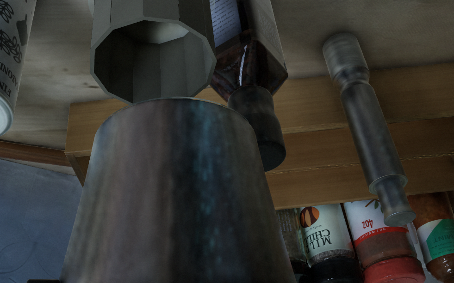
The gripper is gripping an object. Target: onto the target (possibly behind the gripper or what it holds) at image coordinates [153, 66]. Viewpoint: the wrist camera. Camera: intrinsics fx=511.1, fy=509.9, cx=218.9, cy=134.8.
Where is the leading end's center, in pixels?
[176, 145]
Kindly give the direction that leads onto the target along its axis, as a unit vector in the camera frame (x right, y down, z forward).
[-0.09, -0.79, 0.61]
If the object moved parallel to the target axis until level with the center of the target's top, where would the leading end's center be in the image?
[172, 67]
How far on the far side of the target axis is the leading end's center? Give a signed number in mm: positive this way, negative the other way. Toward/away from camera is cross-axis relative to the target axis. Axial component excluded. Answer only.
0
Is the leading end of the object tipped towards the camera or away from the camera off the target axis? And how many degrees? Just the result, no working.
5° towards
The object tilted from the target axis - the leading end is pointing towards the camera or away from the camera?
towards
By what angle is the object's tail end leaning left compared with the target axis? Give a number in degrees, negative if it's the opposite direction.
+2
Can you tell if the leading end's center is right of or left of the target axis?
right
